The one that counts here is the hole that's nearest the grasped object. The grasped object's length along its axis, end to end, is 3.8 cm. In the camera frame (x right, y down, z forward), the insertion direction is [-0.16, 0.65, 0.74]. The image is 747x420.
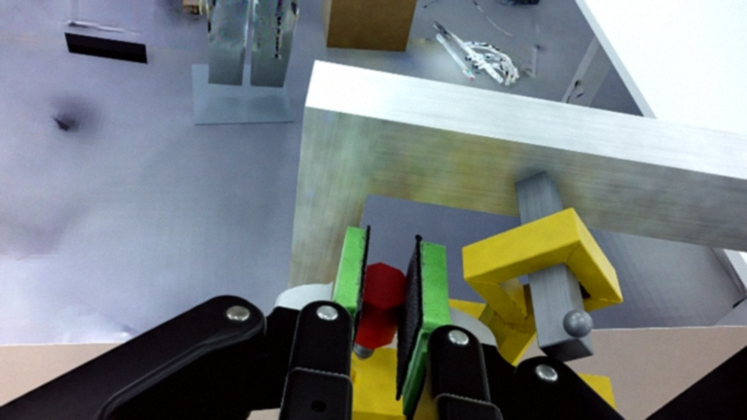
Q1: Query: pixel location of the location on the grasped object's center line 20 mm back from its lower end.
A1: [371, 320]

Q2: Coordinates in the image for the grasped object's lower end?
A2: [361, 355]

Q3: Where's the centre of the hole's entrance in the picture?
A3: [343, 374]

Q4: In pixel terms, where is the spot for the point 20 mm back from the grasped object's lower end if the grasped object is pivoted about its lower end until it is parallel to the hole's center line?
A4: [371, 325]

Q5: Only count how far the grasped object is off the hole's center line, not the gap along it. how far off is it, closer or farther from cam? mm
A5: farther, 4 mm

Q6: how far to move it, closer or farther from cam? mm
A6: closer, 4 mm

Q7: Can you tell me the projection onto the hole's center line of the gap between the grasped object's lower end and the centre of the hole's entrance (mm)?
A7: 8

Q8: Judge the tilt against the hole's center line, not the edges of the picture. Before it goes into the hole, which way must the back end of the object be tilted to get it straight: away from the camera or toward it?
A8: The back end must be tilted 4° toward the camera.

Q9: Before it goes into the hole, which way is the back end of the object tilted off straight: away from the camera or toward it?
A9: The back end is tilted 4° away from the camera.

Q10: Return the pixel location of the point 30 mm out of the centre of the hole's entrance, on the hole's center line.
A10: [355, 329]

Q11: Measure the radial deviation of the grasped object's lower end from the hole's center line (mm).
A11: 6
